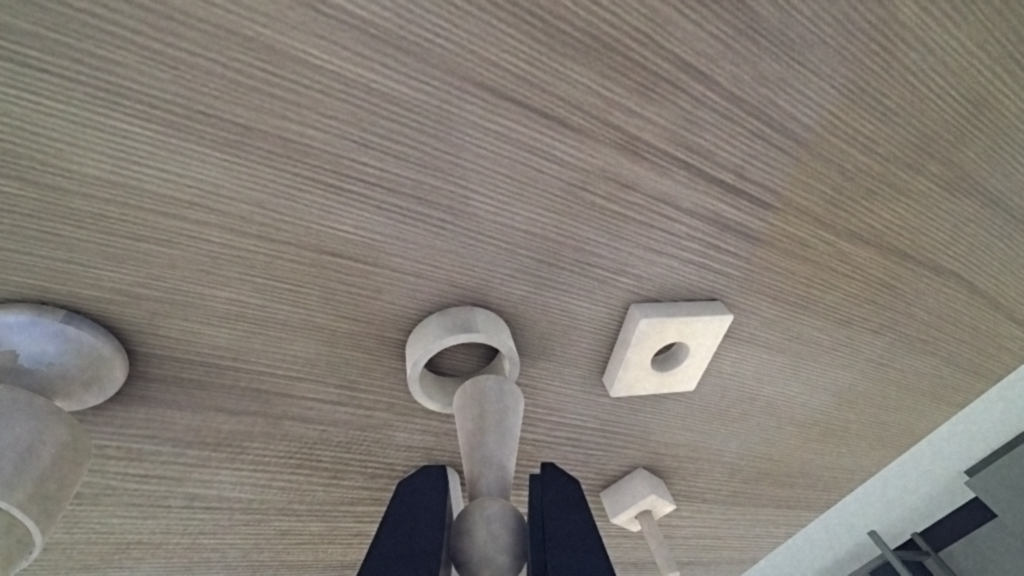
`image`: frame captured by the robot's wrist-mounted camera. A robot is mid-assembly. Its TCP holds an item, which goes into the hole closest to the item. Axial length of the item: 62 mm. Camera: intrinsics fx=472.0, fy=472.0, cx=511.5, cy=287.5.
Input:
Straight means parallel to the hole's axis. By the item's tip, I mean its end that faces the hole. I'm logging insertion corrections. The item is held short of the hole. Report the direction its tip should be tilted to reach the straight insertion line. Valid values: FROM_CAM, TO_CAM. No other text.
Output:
TO_CAM

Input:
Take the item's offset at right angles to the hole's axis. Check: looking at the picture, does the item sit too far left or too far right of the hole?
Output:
Too far right

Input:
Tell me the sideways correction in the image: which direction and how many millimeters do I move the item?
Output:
Left, 6 mm

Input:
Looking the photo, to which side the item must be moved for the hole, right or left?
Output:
Left

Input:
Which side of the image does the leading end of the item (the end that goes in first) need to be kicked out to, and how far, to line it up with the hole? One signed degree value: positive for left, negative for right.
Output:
9°

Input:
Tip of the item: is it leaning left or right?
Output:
Right.

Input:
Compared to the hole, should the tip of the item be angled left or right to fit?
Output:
Left.
